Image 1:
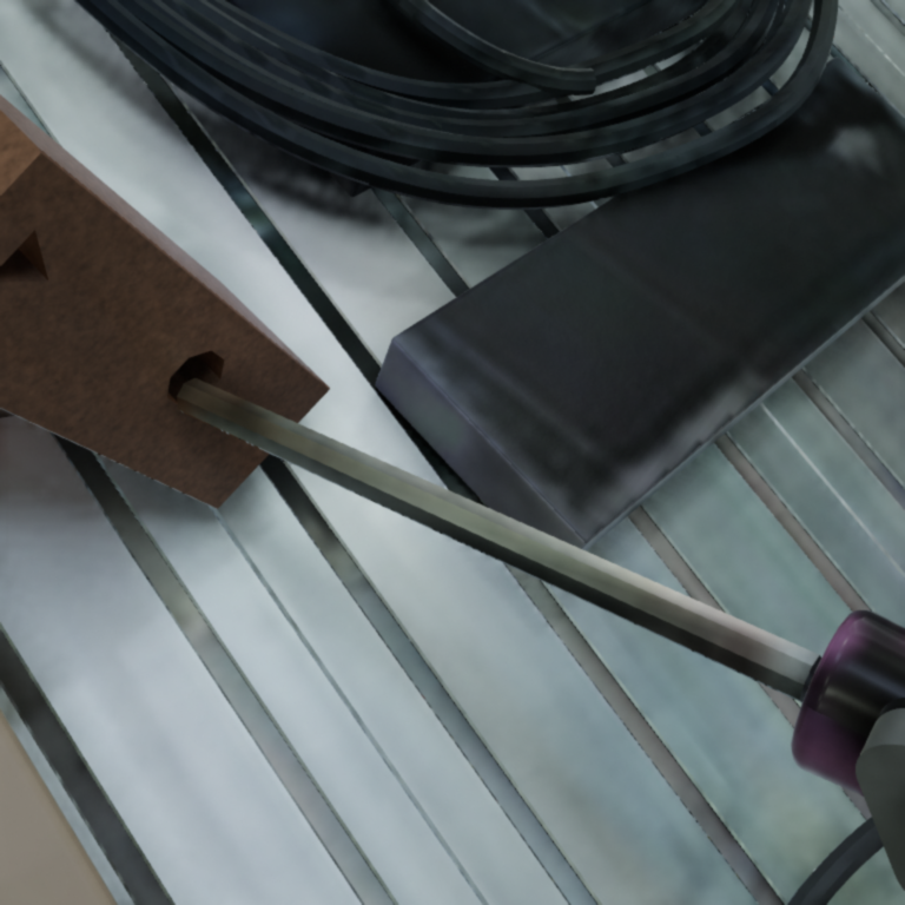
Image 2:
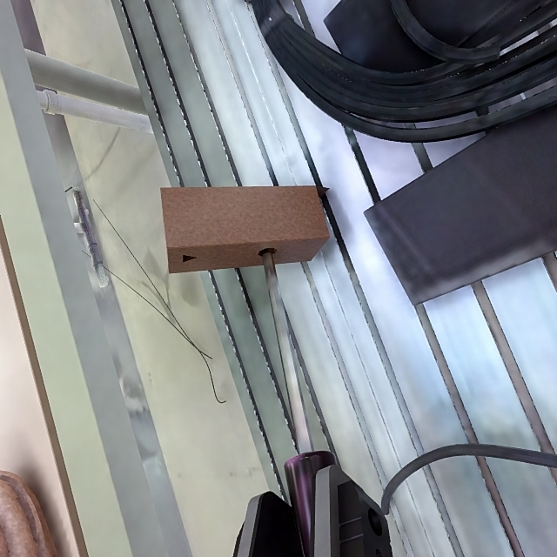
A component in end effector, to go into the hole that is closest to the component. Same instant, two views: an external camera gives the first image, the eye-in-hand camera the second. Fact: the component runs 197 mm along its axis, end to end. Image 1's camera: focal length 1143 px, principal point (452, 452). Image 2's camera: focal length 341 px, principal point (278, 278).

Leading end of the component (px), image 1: (190, 396)
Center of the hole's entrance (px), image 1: (196, 378)
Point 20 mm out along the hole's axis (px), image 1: (274, 460)
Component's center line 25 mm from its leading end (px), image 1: (312, 451)
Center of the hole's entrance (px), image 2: (267, 252)
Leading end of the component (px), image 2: (267, 256)
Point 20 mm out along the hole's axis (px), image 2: (274, 286)
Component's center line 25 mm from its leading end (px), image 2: (274, 292)
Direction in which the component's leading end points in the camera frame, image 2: [-0.17, -0.77, 0.62]
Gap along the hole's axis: 1.3 mm
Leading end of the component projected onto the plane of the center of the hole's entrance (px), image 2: (266, 254)
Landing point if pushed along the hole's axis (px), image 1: (185, 391)
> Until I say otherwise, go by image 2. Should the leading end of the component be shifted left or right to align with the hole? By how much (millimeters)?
0.5 mm right
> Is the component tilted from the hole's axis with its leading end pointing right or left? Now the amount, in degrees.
1° right
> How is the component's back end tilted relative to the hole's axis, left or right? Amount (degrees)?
1° left
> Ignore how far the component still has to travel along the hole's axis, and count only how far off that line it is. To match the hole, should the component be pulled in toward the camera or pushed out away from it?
Pulled in
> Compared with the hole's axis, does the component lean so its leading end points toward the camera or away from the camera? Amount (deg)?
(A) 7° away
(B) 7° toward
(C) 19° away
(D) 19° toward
C
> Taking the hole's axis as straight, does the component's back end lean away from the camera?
No
